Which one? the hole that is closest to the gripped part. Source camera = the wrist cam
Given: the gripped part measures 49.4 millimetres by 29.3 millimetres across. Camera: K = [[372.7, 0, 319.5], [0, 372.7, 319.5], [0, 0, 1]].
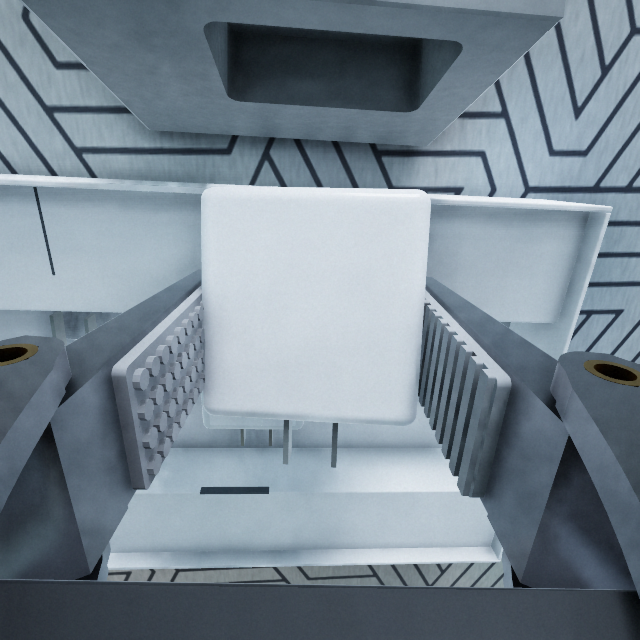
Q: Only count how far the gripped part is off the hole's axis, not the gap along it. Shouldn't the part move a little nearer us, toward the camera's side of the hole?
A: No
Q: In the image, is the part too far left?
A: Yes
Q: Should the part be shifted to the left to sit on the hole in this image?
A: No
